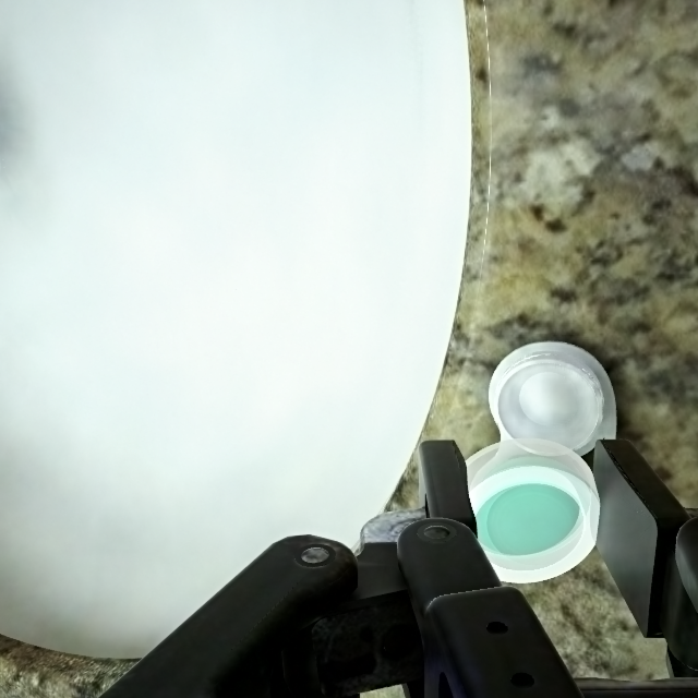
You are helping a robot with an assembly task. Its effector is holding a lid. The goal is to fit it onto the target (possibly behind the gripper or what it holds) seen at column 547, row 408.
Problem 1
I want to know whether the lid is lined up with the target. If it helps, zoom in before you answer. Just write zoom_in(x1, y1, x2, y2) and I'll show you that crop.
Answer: zoom_in(320, 340, 640, 660)
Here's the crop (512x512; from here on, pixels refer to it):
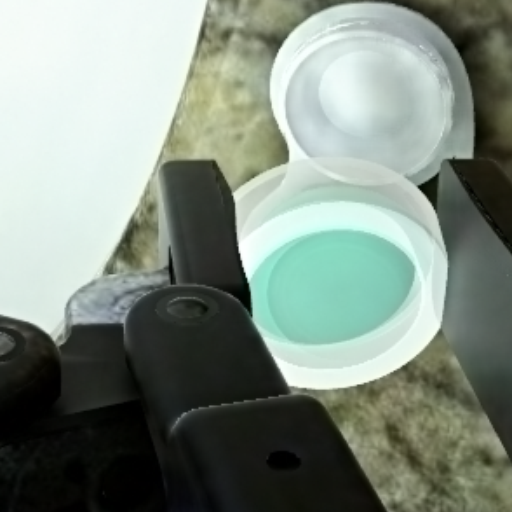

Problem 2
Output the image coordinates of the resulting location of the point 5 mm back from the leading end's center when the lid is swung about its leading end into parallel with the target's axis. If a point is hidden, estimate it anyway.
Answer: x=316, y=277

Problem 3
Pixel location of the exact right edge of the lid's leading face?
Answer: x=440, y=264

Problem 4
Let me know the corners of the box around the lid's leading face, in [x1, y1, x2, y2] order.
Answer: [199, 155, 442, 350]

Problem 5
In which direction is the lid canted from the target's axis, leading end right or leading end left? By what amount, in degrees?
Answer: left, 16.9°

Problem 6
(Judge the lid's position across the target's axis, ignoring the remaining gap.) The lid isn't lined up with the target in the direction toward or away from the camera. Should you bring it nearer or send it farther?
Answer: Nearer

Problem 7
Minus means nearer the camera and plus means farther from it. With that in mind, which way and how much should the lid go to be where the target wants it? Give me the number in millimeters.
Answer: -2.7 mm

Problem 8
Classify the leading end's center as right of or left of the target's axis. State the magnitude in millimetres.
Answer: left, 1.8 mm

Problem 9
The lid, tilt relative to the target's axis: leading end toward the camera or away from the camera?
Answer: toward

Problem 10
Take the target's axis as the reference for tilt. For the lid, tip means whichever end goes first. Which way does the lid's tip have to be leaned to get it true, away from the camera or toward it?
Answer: Away

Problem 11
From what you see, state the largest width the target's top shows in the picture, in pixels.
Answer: 175 px

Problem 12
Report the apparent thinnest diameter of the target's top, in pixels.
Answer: 154 px

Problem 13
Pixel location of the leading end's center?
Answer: x=320, y=257

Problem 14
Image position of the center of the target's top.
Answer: x=363, y=109

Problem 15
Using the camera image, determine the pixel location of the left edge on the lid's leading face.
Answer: x=199, y=249

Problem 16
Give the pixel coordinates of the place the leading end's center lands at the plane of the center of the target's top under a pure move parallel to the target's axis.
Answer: x=349, y=122

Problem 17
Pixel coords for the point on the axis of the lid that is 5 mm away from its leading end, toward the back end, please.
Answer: x=327, y=281

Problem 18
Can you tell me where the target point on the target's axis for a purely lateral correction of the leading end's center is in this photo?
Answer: x=337, y=242
